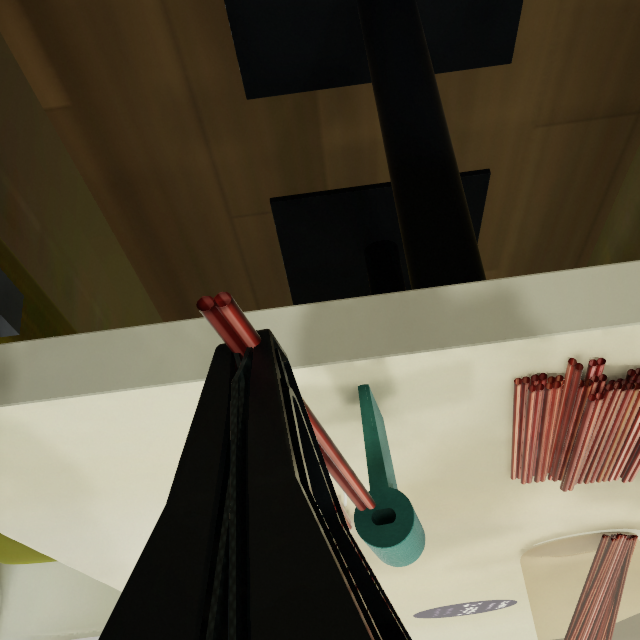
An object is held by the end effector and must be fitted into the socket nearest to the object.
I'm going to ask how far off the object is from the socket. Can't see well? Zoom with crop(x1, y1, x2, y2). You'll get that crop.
crop(310, 470, 410, 570)
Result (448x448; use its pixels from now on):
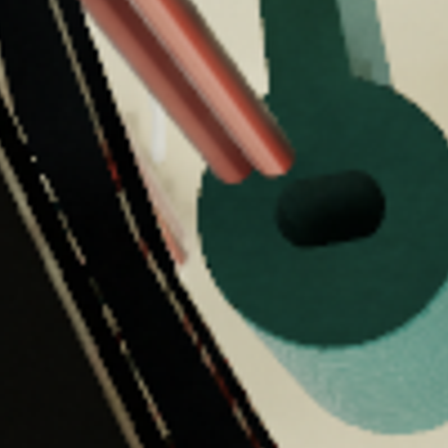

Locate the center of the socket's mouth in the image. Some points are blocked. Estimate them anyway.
(330, 209)

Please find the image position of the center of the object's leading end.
(253, 159)

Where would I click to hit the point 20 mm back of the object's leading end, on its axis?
(195, 81)

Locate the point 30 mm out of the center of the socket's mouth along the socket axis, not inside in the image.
(262, 106)

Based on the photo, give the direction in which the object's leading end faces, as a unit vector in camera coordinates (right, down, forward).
[0.24, 0.46, 0.85]

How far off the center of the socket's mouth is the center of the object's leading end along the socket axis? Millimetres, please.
Unclear from nearly end-on: about 9 to 34 mm. A side view would settle it.

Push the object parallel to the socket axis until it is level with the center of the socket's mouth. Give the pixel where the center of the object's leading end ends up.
(286, 205)

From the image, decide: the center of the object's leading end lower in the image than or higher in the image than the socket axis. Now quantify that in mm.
0 mm

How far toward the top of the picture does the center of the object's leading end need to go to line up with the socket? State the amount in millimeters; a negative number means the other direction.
0

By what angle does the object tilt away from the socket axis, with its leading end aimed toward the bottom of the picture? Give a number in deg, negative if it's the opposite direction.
1
